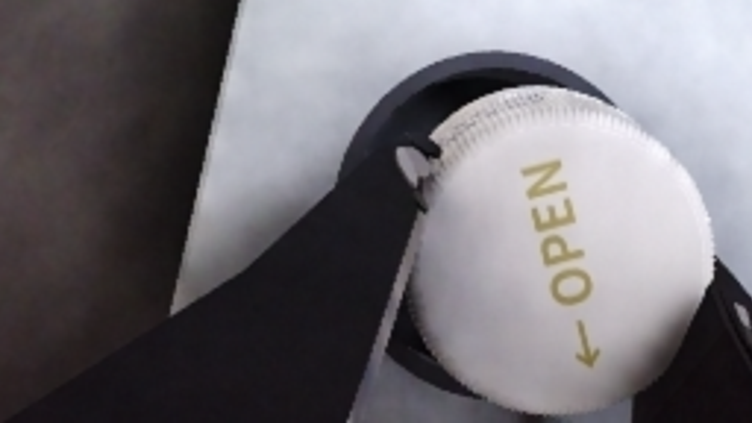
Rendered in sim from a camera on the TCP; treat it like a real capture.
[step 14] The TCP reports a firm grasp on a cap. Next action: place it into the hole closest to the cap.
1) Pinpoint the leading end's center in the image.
(534, 221)

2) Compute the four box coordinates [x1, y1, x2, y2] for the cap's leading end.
[397, 85, 670, 356]

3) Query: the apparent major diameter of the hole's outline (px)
314 px

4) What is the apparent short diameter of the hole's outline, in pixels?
295 px

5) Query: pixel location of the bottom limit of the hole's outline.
(495, 381)

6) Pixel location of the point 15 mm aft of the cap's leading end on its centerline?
(561, 266)

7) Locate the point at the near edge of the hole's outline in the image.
(349, 210)

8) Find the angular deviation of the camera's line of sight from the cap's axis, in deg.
18.5°

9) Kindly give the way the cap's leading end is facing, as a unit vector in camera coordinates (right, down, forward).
[-0.04, -0.06, 1.00]

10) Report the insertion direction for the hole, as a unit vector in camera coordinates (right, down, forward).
[-0.16, 0.20, 0.97]

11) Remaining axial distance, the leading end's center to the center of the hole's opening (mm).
Unclear when looking along the axis: roughly 0 to 10 mm. A look from the side would settle it.

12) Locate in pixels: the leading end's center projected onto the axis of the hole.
(513, 220)

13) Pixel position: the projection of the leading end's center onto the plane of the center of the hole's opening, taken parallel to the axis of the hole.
(521, 220)

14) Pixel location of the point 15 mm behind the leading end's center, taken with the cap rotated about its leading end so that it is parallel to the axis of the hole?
(580, 224)

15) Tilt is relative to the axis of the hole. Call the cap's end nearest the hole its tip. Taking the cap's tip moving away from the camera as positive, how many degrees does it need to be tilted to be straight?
-5.9°

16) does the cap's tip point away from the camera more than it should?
yes

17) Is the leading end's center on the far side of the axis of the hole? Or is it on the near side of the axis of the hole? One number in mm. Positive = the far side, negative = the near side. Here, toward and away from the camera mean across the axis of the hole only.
+2.3

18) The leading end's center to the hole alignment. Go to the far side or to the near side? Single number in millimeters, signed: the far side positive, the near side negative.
-2.3

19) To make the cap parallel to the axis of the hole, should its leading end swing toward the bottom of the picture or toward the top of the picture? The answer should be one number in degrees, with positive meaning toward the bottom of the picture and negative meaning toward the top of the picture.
+15.2
